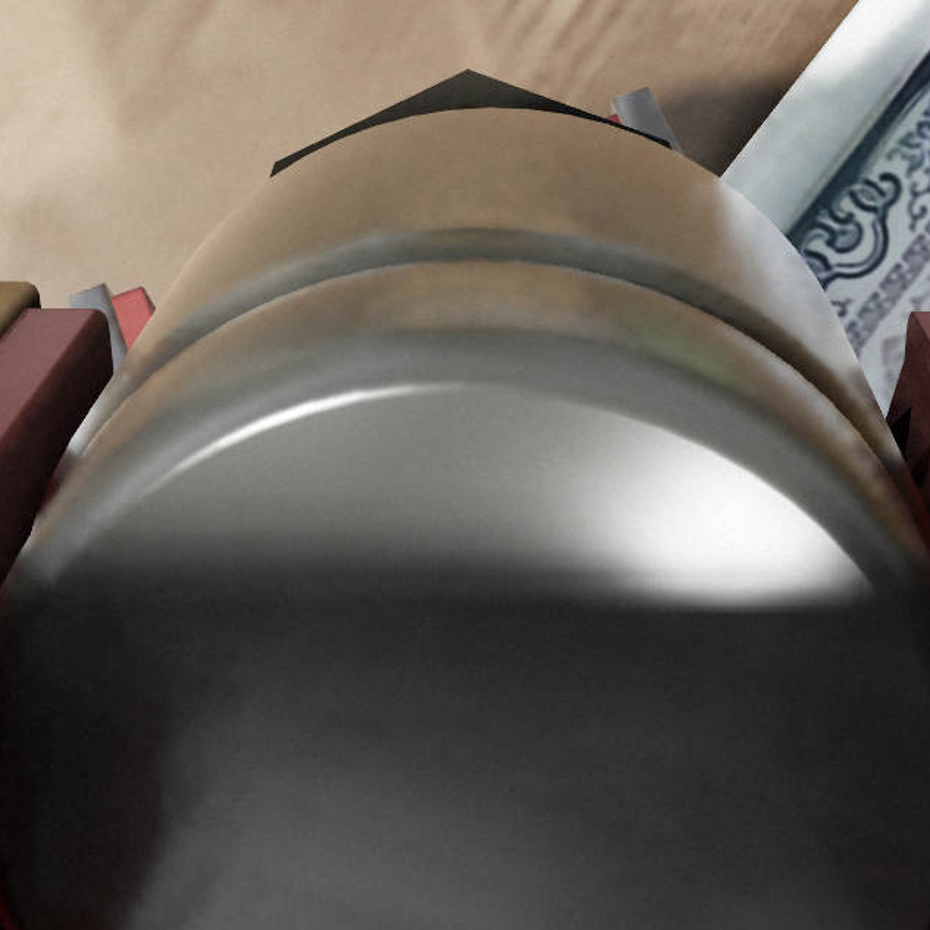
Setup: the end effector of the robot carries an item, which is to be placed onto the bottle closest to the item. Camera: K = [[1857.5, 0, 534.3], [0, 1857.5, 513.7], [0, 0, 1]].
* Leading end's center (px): x=498, y=478
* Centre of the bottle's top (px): x=486, y=347
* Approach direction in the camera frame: [-0.09, -0.05, 0.99]
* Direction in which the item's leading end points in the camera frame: [0.01, -0.40, 0.92]
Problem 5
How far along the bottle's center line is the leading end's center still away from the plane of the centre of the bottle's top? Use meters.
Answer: Unclear from nearly end-on: about 0.003 to 0.014 m. A look from the side would settle it.
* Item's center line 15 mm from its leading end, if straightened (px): x=528, y=494
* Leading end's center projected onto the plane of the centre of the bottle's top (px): x=485, y=472
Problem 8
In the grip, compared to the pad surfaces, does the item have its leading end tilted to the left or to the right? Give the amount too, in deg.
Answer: 0.0 degrees
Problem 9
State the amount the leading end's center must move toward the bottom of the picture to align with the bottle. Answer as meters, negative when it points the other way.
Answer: -0.006
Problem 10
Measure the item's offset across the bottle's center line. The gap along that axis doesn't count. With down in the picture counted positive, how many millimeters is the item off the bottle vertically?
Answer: 6 mm
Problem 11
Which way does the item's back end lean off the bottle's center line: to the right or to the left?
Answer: Left
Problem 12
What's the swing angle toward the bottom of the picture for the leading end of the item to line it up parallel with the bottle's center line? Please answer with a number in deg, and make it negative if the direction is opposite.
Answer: 20.6
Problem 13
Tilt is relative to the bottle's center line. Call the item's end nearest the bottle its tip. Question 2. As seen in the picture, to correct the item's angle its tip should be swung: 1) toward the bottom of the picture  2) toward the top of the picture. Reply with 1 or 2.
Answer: 1
